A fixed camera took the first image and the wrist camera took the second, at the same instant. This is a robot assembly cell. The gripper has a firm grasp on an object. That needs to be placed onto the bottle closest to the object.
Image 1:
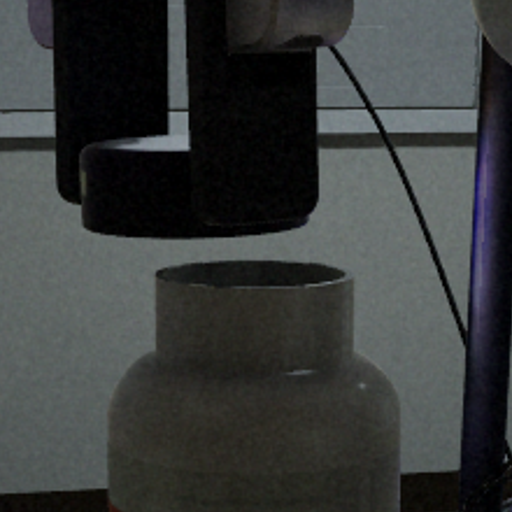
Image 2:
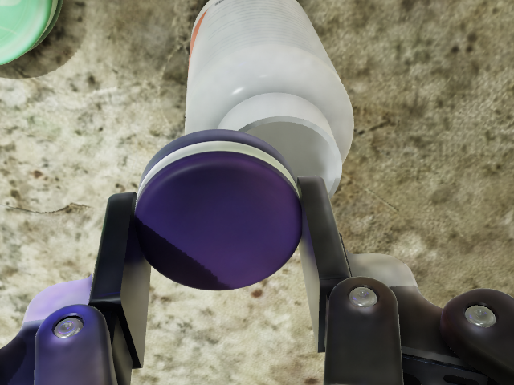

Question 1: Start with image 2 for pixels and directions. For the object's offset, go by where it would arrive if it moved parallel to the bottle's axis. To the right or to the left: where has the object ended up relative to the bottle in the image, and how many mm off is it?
To the left, 16.1 mm
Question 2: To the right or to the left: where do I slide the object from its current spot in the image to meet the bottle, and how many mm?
To the right, 16.1 mm
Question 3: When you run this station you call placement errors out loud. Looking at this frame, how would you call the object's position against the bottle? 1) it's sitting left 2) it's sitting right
1
